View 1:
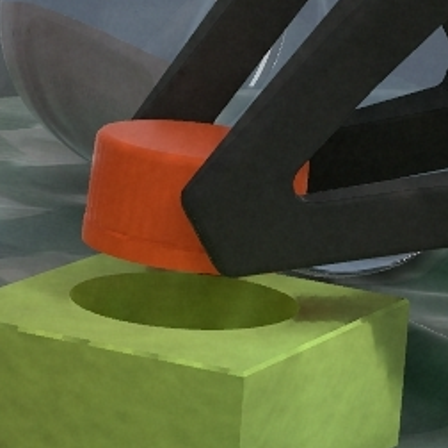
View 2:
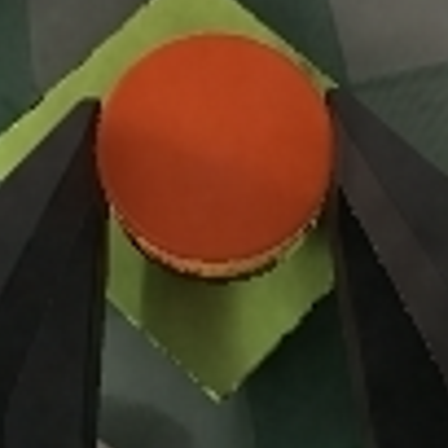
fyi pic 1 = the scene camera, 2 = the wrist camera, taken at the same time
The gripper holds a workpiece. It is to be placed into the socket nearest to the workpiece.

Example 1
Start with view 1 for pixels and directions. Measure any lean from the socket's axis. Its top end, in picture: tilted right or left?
right
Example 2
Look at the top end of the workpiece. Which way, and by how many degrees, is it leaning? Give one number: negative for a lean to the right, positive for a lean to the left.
-2.8°
